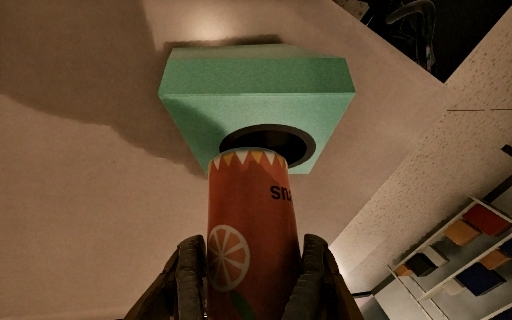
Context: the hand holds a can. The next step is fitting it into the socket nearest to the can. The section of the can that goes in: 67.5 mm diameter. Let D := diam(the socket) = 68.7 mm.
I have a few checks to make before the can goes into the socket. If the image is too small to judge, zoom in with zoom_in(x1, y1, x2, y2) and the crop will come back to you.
zoom_in(80, 10, 390, 320)
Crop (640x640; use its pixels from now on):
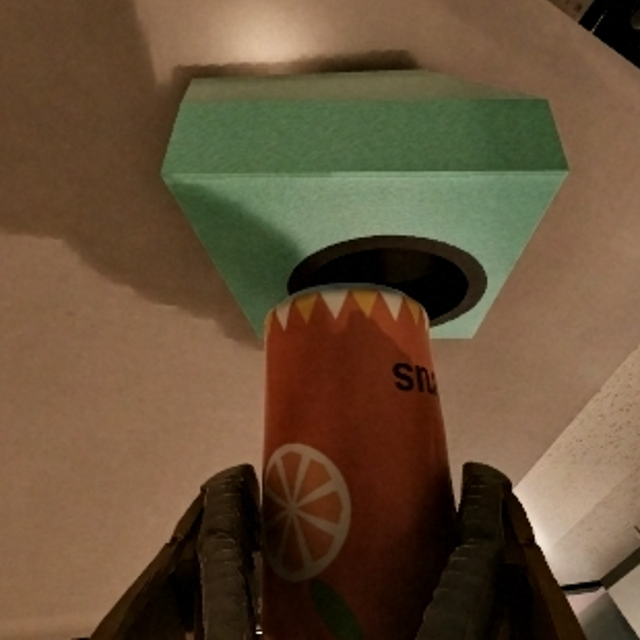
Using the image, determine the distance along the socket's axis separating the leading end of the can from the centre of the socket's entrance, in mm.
7.0 mm
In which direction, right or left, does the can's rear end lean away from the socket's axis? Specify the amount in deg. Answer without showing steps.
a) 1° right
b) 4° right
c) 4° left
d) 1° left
b
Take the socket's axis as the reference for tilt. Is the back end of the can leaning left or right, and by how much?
Right, 4°
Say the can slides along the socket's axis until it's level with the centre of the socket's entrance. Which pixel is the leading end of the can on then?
(345, 295)
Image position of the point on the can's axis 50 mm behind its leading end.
(353, 431)
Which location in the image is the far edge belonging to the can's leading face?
(347, 331)
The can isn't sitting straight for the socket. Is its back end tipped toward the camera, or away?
Away
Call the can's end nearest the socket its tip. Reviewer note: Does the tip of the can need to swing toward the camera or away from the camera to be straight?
The tip needs to swing 5° away from the camera.
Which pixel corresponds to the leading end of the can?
(345, 309)
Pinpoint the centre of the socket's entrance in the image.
(386, 294)
